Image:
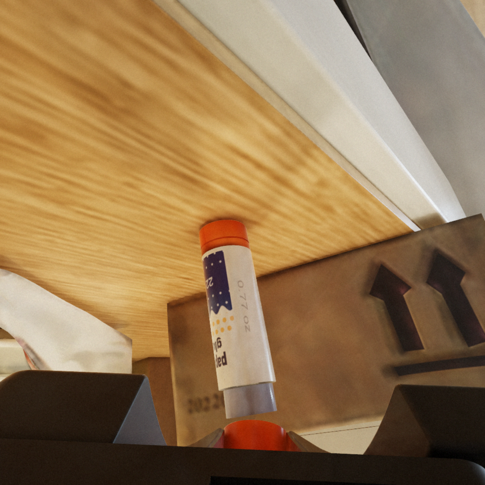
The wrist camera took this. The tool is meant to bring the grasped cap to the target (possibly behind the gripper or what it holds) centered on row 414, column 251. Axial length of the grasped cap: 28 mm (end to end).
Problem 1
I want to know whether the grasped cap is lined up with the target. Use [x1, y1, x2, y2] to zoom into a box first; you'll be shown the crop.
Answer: [200, 380, 300, 480]
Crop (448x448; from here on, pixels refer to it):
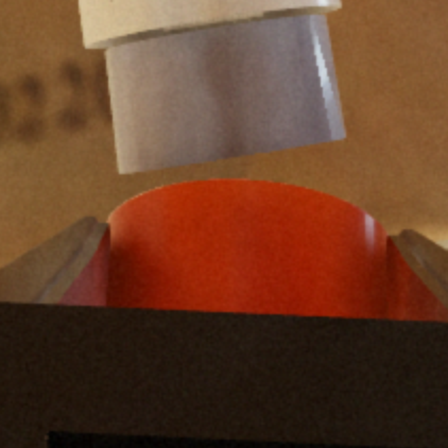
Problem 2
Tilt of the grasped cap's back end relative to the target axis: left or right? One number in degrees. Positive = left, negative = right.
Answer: 11
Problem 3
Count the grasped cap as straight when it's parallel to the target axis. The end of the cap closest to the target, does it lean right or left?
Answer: It leans right.
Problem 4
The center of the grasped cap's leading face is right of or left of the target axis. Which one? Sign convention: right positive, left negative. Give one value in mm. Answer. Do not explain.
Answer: 0
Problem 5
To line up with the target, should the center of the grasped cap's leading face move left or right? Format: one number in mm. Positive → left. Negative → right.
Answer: 0
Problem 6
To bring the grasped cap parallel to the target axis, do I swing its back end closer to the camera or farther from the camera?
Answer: farther
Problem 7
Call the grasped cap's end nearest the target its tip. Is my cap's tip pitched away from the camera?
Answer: Yes.
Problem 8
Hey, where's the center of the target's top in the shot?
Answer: (233, 156)
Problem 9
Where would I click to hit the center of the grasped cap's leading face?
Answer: (247, 241)
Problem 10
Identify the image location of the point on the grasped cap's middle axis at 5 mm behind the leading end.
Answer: (245, 299)
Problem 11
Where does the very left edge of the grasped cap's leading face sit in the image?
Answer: (104, 236)
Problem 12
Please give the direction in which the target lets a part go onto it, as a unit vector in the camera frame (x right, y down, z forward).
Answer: [-0.14, -0.90, 0.42]
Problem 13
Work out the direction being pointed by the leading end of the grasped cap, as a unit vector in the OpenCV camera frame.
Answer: [0.06, -0.65, 0.76]
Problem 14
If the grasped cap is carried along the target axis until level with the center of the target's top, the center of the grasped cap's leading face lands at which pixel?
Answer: (235, 155)
